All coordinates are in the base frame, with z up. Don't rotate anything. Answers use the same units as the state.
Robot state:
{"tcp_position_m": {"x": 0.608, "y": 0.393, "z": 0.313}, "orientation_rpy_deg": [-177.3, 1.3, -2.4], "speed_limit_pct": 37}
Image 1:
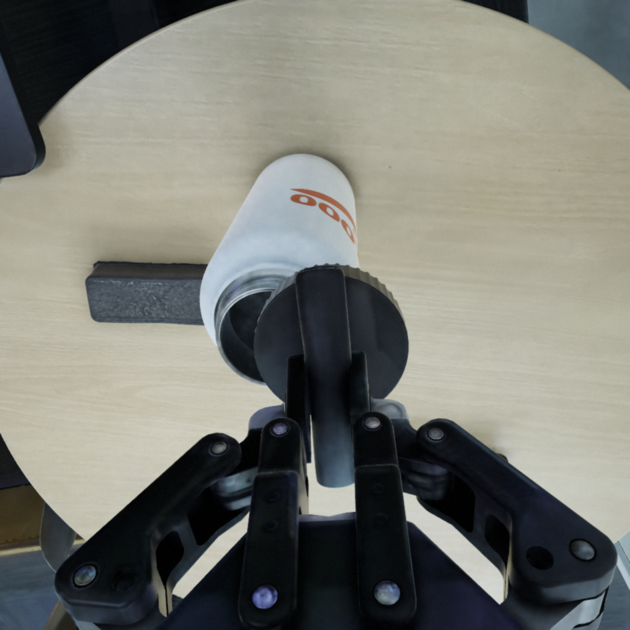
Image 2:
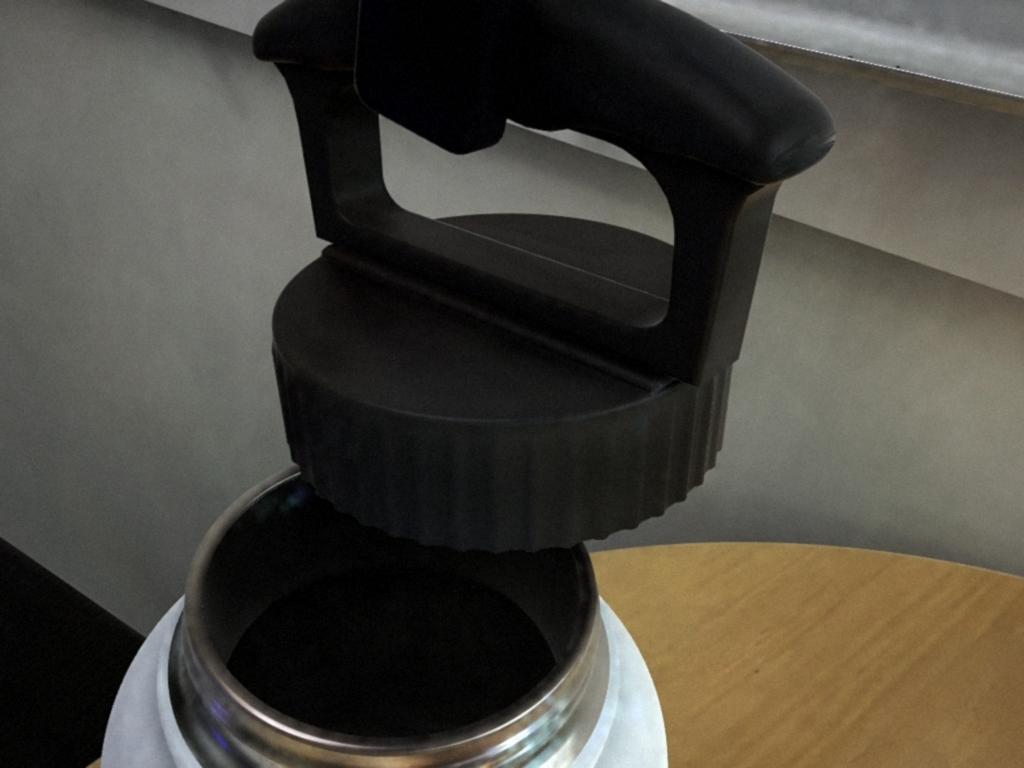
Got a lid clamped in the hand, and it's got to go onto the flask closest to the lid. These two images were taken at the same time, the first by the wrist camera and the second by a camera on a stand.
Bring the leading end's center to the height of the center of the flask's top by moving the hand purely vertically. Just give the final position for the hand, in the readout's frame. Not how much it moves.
{"x": 0.608, "y": 0.393, "z": 0.304}
